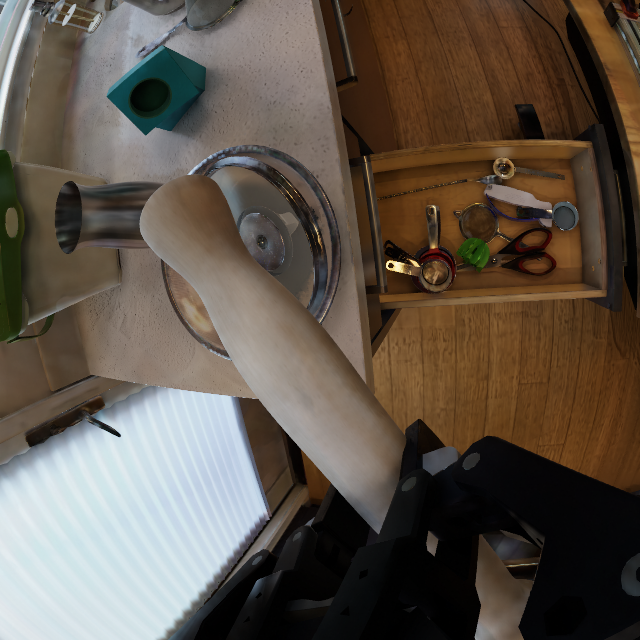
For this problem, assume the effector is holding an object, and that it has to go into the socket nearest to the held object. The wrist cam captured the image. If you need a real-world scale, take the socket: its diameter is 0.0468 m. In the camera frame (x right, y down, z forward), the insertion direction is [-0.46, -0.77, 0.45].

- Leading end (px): (179, 209)
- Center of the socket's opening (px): (150, 98)
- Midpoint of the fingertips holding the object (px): (392, 461)
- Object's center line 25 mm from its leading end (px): (201, 241)
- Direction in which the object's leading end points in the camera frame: [-0.62, -0.76, 0.21]
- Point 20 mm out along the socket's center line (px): (150, 102)
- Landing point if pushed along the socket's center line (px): (150, 95)
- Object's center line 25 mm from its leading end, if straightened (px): (188, 239)

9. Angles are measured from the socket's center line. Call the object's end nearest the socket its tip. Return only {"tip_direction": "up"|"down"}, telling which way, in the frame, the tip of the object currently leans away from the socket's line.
{"tip_direction": "up"}

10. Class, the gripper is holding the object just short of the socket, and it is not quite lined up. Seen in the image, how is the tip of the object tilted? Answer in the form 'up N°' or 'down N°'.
up 11.2°

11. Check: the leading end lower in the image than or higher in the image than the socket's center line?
Higher

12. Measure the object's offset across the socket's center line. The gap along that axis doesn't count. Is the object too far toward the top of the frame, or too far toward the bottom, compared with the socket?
Too far toward the top

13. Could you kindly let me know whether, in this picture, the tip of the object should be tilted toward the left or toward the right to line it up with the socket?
The tip should be tilted toward the right.
